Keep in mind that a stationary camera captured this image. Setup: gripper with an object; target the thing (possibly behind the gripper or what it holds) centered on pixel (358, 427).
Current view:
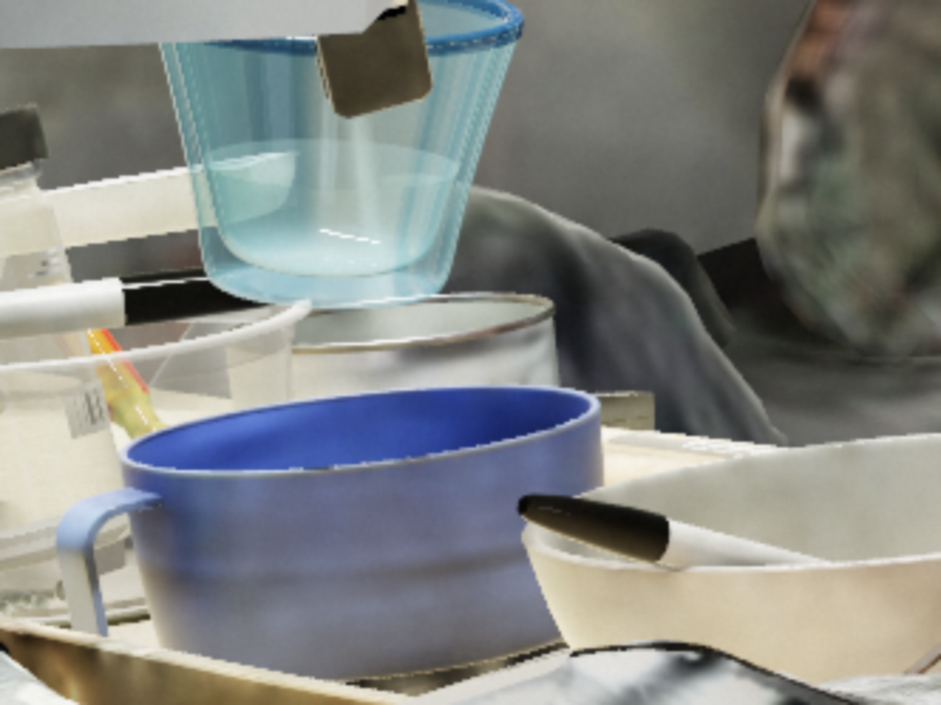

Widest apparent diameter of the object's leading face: 235 px
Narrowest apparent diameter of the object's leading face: 49 px
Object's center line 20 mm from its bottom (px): (329, 196)
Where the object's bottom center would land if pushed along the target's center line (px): (342, 439)
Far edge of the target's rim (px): (354, 393)
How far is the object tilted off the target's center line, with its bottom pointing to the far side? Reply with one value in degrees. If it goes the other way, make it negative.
5
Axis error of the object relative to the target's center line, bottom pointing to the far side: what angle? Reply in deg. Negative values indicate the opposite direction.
5
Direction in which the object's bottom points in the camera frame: [-0.03, 0.97, 0.25]
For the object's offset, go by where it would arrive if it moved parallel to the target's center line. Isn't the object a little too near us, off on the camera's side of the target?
Yes
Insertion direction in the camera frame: [0.11, 0.98, 0.17]
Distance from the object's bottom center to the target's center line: 15.4 mm
